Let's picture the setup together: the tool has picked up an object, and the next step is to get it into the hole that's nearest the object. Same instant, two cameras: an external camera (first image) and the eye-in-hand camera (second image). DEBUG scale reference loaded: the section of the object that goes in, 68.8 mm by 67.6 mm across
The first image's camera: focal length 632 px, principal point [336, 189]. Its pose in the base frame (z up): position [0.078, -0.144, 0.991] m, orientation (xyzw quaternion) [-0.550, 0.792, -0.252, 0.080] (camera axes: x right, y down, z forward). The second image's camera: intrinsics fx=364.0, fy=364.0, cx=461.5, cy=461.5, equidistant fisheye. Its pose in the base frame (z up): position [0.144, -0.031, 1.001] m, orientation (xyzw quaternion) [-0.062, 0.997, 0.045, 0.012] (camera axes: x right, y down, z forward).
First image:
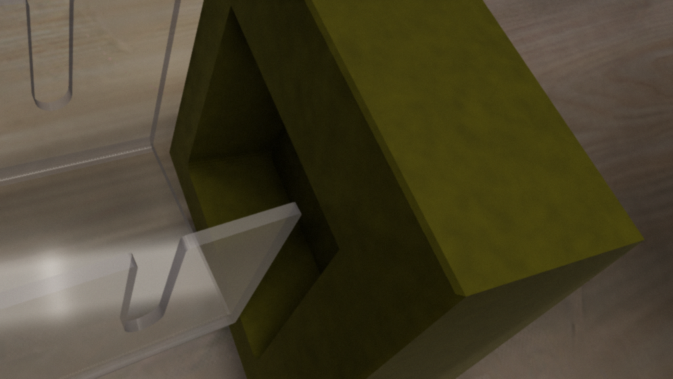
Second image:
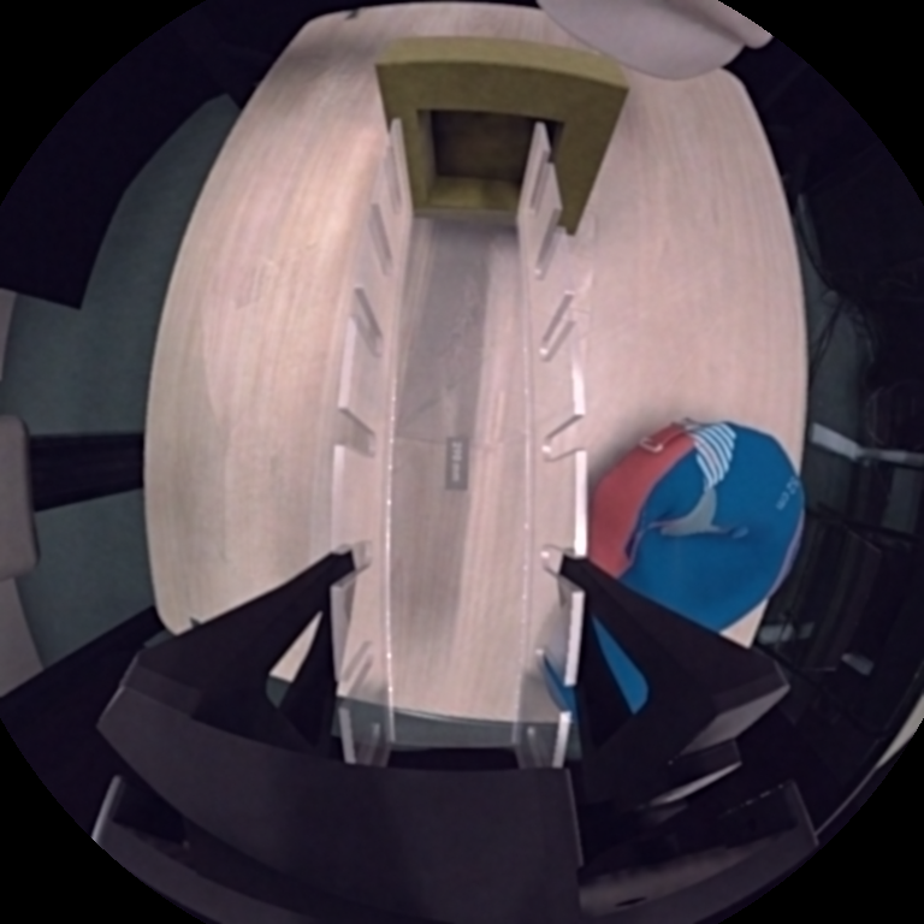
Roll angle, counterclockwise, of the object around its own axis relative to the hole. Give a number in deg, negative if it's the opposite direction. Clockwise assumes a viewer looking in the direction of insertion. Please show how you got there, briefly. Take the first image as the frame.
Across its leading end, its midline runs from [161, 73] to [262, 279]
Matched to the hole, that would run from [161, 75] to [262, 277]
So it's rolled about 2° clockwise
=> -2
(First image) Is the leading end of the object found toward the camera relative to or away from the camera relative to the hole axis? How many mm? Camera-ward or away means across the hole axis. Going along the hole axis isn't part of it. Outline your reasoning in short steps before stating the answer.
The first image: leading end at [208, 169], hole at [244, 198]
The second image: leading end at [466, 169], hole at [487, 164]
Let g be the gap along the axis, d the offset away from the first image's camera, and s the offset downward in the first image
s ≈ -9.1 mm
In the first image it looks 8.0 mm out along the axis: 0.94 g + 0.35 d + 0.01 s = 8.0
In the second image it looks 4.2 mm out along the axis: 0.59 g + 0.73 d + 0.35 s = 4.2
Solving: g = 6.9 mm, d = 4.5 mm
=> Away, 4.5 mm
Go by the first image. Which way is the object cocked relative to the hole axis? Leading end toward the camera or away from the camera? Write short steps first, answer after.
Leading end at [208, 169]
30 mm back along its center line: [94, 198]
If it were straight, that would be at [91, 187]
The difference has a component of 0.8 px toward the camera
At about 0.63 px/mm, that's 0.8 / 0.63 = 1.3 mm
Its rear end leans asin(1.3 / 30) = 2° that way, so its leading end points away from the camera
=> Away
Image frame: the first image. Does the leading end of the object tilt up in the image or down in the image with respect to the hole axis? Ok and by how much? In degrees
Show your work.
Leading end at [208, 169]
30 mm back along its center line: [94, 198]
If it were straight, that would be at [91, 187]
The difference has a component of 11.8 px down in the image
At about 4.11 px/mm, that's 11.8 / 4.11 = 2.9 mm
Its rear end leans asin(2.9 / 30) = 6° that way, so its leading end points up in the image
=> Up, 6 degrees
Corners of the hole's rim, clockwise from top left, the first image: [230, 5], [339, 249], [256, 363], [186, 166]
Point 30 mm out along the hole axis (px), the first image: [130, 218]
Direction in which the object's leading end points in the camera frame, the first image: [0.82, -0.25, 0.52]
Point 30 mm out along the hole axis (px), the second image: [481, 198]
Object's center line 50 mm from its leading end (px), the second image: [464, 233]
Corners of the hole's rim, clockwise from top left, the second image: [416, 109], [565, 121], [542, 216], [427, 204]
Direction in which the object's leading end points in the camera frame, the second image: [0.02, -0.99, 0.11]
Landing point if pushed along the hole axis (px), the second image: [468, 162]
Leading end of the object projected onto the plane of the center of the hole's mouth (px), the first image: [233, 165]
